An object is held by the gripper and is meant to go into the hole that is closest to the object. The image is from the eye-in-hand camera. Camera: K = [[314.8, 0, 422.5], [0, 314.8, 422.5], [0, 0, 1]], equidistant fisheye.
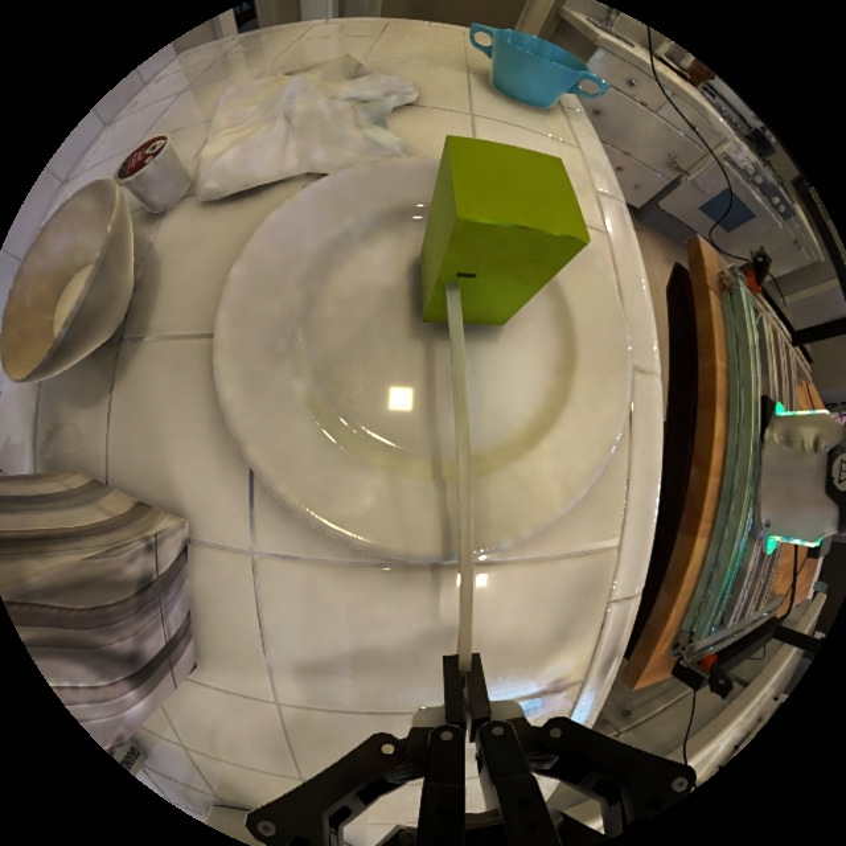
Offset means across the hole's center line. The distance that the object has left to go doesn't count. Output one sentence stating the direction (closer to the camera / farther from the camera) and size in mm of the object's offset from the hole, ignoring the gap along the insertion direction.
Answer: The object is 3.4 mm farther from the camera.
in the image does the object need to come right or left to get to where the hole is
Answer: right
